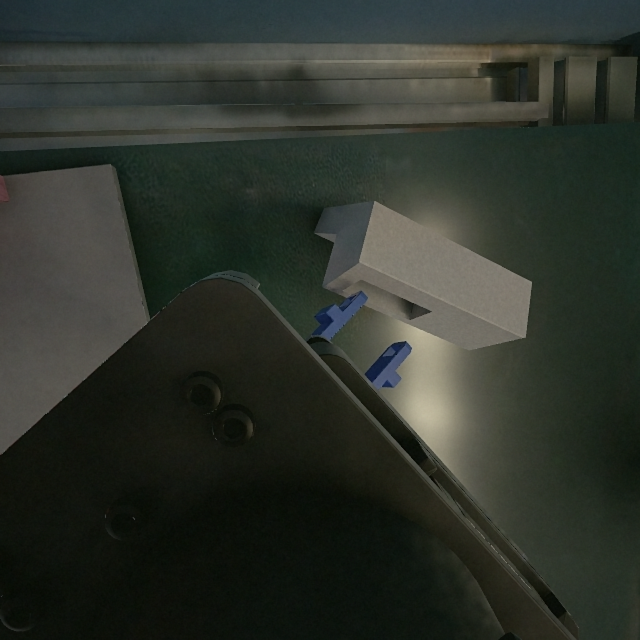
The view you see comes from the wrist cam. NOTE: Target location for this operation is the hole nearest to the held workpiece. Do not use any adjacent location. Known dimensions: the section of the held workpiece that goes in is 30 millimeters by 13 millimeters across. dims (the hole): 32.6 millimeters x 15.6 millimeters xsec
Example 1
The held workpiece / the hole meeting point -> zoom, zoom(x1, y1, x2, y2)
zoom(290, 220, 440, 370)
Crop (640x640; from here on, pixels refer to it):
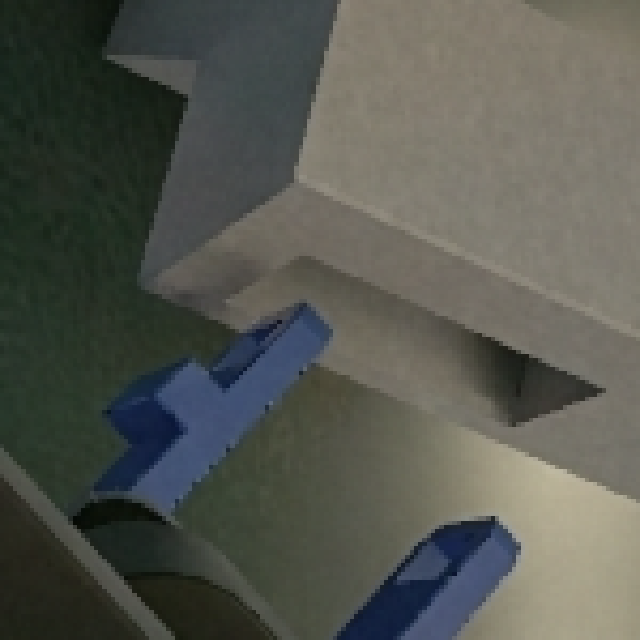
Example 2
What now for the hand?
Swing the held workpiece's rear end 26.6° to the right and 6.6° further from the camera, pivoting on its leading end. Then push it straight in.
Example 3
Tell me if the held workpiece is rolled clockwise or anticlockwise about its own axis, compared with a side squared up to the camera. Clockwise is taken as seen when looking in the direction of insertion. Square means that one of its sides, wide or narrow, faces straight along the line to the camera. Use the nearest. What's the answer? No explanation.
clockwise
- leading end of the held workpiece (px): (391, 430)
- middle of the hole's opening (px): (413, 346)
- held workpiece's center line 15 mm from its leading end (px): (286, 544)
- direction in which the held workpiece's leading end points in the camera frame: [0.66, -0.67, 0.33]
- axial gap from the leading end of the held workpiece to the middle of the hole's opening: 8.5 mm
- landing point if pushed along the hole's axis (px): (411, 345)
